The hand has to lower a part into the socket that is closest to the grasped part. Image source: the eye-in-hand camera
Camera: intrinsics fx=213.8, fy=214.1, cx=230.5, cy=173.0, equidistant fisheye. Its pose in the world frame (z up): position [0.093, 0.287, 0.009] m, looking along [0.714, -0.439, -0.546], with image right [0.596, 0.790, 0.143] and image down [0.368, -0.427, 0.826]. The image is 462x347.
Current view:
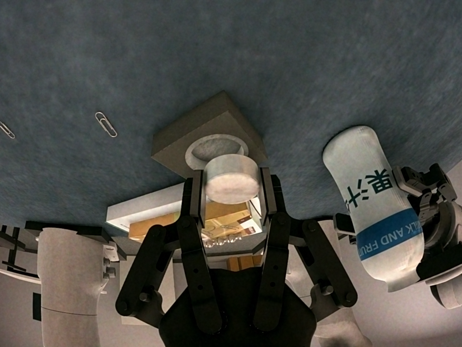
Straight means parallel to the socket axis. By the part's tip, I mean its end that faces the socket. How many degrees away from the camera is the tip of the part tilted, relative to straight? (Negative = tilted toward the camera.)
4°
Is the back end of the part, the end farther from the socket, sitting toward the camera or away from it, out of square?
Toward the camera
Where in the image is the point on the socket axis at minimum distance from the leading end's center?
(218, 170)
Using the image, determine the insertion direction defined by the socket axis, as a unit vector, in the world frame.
[0.00, 0.00, -1.00]
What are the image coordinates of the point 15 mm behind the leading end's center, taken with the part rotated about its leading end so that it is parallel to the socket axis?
(234, 189)
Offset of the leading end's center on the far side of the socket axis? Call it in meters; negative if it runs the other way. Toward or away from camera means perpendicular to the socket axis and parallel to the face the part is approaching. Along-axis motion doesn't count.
0.0049
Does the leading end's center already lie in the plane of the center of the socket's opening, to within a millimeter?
No
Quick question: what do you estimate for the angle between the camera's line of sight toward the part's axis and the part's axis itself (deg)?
52 deg
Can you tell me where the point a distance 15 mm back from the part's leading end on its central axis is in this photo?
(232, 188)
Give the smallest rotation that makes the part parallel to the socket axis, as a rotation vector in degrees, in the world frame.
[-2, 7, 0]
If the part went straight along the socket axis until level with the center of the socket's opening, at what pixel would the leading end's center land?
(228, 158)
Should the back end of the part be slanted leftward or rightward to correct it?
It should be slanted rightward.
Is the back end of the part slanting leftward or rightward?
It slants leftward.
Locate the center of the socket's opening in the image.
(217, 156)
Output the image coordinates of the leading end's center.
(231, 171)
